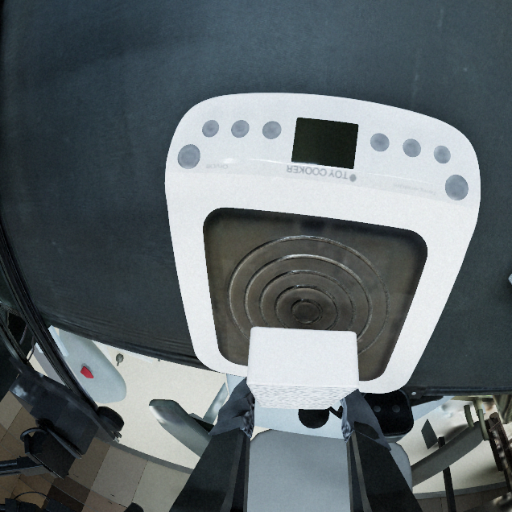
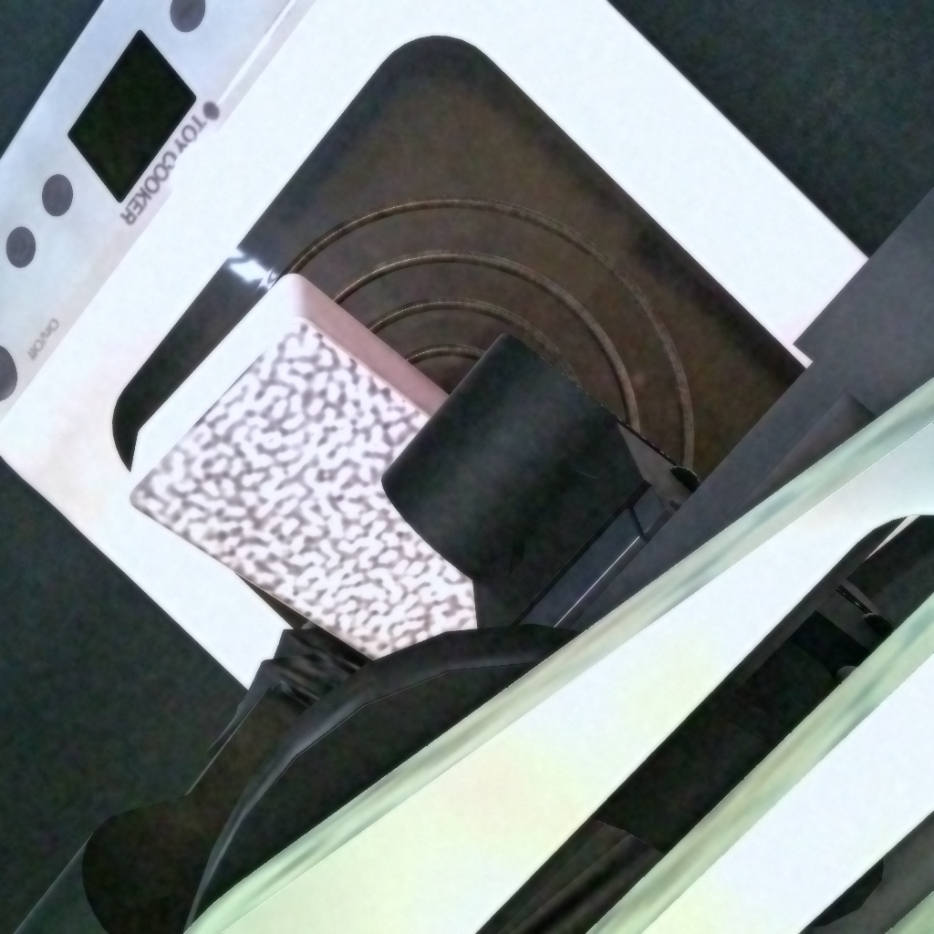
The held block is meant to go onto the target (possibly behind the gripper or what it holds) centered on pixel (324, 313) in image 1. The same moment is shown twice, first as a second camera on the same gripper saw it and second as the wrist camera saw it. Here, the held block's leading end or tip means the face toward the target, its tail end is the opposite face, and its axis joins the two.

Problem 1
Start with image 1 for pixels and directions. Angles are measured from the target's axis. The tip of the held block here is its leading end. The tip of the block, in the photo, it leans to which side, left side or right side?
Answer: left
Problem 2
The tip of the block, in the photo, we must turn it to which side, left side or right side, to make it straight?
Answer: right
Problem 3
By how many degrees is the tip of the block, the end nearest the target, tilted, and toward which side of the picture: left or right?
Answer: 7° to the left
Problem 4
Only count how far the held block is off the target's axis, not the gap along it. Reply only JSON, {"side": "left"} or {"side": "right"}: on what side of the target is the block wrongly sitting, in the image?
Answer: {"side": "left"}
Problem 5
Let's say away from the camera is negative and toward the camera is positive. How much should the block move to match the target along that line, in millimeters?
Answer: -2.9 mm
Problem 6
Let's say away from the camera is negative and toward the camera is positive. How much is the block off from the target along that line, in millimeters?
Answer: +2.9 mm
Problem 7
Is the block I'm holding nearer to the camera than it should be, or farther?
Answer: It's nearer than it should be.
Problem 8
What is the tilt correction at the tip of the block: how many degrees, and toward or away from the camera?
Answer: 25° away from the camera
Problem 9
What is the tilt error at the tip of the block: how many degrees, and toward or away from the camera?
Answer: 25° toward the camera
